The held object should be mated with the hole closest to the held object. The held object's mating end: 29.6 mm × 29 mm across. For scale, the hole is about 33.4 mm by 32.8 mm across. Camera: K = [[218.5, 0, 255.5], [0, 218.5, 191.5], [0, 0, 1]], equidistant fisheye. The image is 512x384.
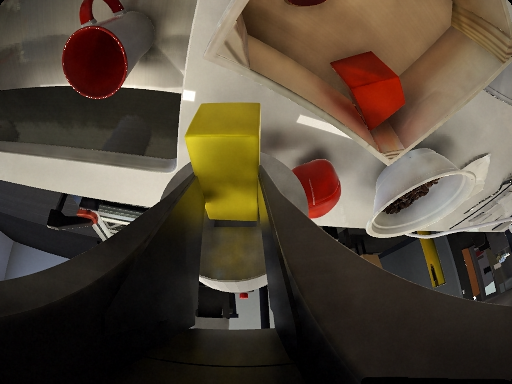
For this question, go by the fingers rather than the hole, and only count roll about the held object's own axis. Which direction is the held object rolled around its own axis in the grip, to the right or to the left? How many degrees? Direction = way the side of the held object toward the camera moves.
5° left
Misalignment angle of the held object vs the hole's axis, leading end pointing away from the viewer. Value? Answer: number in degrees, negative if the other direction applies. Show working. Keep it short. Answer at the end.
Leading end at x=235, y=200
50 mm back along its center line: x=226, y=135
If it were straight, that would be at x=227, y=141
The difference has a component of 6.4 px away from the viewer
At about 1.48 px/mm, that's 6.4 / 1.48 = 4.3 mm
Its tail end leans asin(4.3 / 50) = 5° that way, so its leading end points toward the viewer
Final answer: -5
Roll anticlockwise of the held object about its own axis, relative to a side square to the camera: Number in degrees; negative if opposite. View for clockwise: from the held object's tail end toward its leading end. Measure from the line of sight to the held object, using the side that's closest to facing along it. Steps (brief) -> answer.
Across its leading end, its midline runs from x=212, y=200 to x=258, y=201
Square to the camera, that would run from x=212, y=204 to x=258, y=197
So it's rolled about 13° clockwise
Final answer: -13
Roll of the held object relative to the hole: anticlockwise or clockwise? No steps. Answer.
clockwise
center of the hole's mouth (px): x=230, y=203
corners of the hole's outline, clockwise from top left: x=207, y=183, x=256, y=182, x=258, y=226, x=202, y=227
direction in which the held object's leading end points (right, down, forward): [0.01, 0.62, 0.78]
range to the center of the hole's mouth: 13.8 cm
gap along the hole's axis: 2.6 mm
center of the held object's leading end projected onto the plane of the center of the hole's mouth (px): x=235, y=203
